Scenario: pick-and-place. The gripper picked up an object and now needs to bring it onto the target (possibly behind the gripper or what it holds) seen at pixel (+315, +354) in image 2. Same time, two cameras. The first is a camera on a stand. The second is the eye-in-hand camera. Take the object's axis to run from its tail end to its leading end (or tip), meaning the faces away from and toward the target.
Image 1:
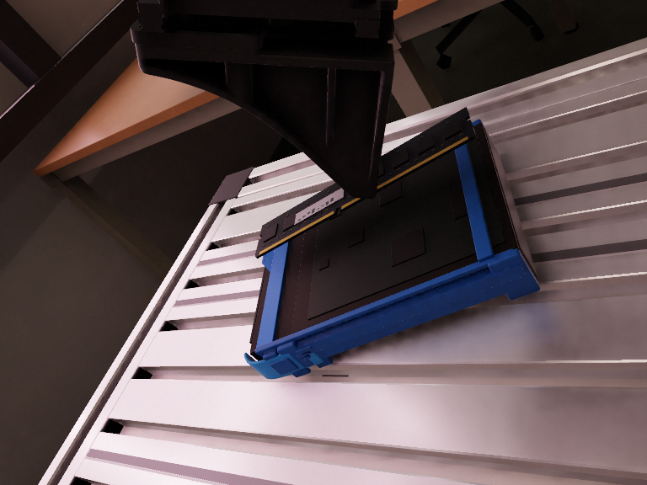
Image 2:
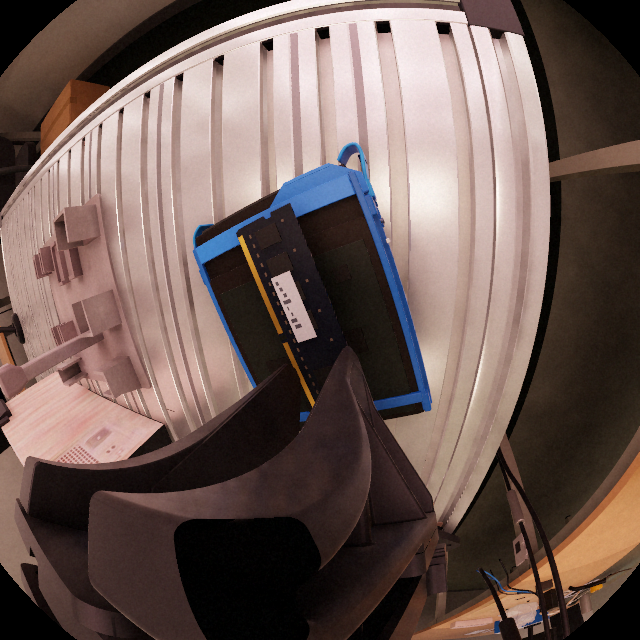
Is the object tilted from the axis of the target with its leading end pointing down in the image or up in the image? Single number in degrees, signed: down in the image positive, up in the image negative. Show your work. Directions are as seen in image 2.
Leading end at [317, 347]
10 mm back along its center line: [311, 355]
If it were straight, that would be at [311, 356]
The difference has a component of 1.1 px up in the image
At about 1.97 px/mm, that's 1.1 / 1.97 = 0.6 mm
Its tail end leans asin(0.6 / 10) = 3° that way, so its leading end points down in the image
=> 3

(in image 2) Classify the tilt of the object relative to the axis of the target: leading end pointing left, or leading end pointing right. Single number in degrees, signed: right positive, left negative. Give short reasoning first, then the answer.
Leading end at [317, 347]
10 mm back along its center line: [311, 355]
If it were straight, that would be at [311, 356]
The difference has a component of 0.6 px right
At about 2.15 px/mm, that's 0.6 / 2.15 = 0.3 mm
Its tail end leans asin(0.3 / 10) = 2° that way, so its leading end points left
=> -2

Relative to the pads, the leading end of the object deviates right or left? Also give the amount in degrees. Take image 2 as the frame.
Unclear from this view: somewhere between 25° left and 8° right. I'd look again from closer, or from another side.

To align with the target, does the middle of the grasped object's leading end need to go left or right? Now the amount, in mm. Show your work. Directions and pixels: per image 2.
Leading end at [317, 347], target at [315, 354]
Gap along the axis ≈ 19.2 mm
Pushed straight on, it lands at [326, 332]
Its miss has a component of 11.1 px right
Scale that way ≈ 1.75 px/mm
Offset = 11.1 / 1.75 = 6.3 mm
=> left, 6.3 mm

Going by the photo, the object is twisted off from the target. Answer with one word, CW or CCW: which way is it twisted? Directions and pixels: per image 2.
CCW

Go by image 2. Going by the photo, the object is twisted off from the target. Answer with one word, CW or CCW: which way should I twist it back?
CW

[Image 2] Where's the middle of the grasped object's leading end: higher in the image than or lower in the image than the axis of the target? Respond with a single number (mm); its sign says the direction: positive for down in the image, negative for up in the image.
-14.2

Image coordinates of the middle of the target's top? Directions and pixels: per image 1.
[393, 218]

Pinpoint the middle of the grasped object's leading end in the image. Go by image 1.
[357, 189]

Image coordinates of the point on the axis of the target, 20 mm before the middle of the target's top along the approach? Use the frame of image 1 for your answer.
[374, 192]

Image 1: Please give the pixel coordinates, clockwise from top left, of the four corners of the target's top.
[318, 199], [473, 121], [507, 248], [304, 327]

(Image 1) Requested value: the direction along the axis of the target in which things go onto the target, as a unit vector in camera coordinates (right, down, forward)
[0.56, 0.64, 0.53]

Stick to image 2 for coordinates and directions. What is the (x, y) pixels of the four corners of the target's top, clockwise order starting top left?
[211, 297], [373, 234], [425, 409], [277, 430]

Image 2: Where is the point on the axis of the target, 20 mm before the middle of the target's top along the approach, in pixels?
[304, 371]

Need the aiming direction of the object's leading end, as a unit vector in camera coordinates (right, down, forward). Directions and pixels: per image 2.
[0.23, -0.28, 0.93]

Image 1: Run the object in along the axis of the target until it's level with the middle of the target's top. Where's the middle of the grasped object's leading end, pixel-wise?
[375, 213]

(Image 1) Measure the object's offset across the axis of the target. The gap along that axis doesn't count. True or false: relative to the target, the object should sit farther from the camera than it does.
False

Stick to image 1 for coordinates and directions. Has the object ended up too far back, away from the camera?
Yes
